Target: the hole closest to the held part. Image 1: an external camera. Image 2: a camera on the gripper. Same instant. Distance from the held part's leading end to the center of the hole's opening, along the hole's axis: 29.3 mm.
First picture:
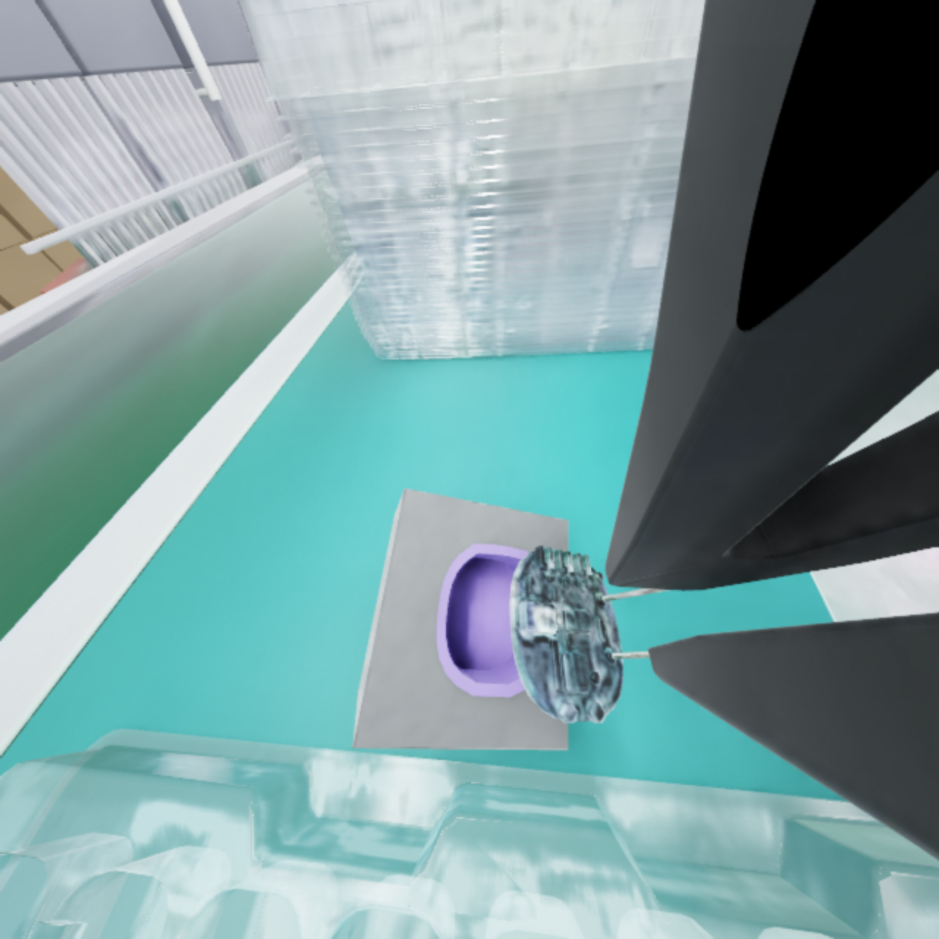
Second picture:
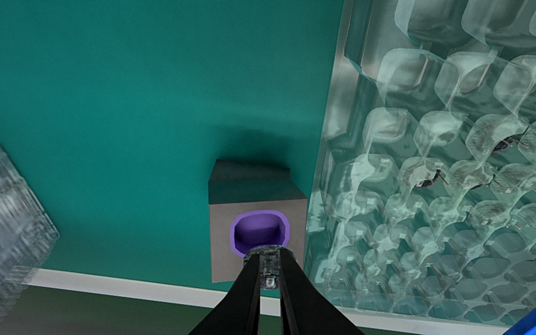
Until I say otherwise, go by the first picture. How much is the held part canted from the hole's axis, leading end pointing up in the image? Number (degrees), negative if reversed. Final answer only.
-13

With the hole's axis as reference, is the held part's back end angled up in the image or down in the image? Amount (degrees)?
up, 13°

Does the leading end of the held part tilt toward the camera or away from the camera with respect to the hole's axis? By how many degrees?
toward, 7°

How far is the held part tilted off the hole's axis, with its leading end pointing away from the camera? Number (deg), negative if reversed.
-7
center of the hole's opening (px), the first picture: (497, 614)
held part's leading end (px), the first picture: (565, 624)
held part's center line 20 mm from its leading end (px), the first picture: (685, 605)
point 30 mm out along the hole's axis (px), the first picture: (567, 630)
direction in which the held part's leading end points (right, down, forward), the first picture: [-0.43, 0.48, 0.76]
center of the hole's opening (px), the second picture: (259, 234)
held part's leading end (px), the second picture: (269, 267)
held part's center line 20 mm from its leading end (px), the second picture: (270, 292)
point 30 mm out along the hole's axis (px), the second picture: (272, 268)
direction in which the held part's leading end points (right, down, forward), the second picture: [0.00, -0.13, 0.99]
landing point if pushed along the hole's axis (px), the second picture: (258, 234)
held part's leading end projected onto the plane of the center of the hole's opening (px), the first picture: (498, 610)

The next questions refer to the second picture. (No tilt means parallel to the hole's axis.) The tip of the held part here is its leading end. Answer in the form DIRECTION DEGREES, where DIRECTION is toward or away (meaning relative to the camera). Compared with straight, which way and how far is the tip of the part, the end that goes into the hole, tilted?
away 12

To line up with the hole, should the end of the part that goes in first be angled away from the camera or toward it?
toward
